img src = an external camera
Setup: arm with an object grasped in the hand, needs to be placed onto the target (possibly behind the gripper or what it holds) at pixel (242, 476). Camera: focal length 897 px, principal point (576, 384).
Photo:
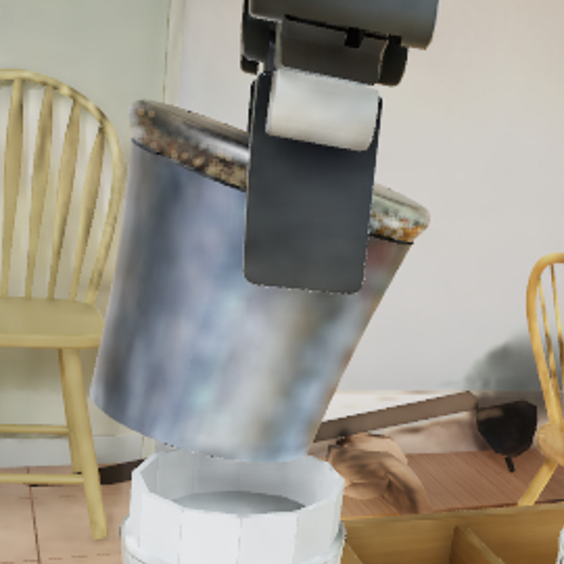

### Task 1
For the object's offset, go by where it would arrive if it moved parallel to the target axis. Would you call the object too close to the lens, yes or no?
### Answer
No
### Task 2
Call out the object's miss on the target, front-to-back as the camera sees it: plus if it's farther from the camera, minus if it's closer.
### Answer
+12.2 mm
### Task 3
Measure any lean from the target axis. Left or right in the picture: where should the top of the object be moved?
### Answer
Left
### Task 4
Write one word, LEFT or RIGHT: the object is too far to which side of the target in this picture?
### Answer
LEFT
